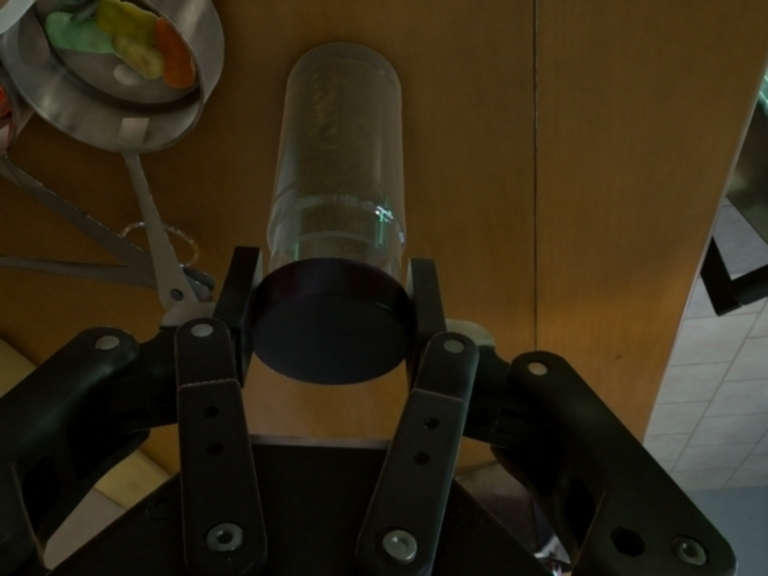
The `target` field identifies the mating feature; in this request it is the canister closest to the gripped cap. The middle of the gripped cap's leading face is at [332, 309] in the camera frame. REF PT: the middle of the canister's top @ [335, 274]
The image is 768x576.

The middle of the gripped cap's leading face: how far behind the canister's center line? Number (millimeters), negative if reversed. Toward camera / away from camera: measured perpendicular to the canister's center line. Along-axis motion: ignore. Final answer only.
0.6
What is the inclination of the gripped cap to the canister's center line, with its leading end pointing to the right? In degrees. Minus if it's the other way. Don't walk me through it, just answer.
0
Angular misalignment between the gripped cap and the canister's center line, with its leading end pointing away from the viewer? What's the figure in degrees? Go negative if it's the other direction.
3
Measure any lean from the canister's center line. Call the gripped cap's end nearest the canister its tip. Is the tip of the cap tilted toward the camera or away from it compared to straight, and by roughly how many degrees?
Away from the camera, 3°
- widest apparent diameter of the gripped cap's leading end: 157 px
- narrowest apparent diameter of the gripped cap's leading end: 96 px
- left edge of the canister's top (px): [268, 271]
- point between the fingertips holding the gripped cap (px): [334, 278]
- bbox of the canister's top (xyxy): [269, 231, 401, 311]
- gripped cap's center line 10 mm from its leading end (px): [330, 338]
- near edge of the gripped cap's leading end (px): [334, 256]
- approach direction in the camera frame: [-0.01, -0.80, 0.59]
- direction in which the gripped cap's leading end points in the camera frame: [0.00, -0.77, 0.63]
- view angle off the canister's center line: 53°
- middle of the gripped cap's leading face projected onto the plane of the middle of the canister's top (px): [333, 276]
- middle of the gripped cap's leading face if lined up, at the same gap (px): [333, 307]
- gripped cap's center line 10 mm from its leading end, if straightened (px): [330, 339]
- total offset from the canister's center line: 0.7 mm
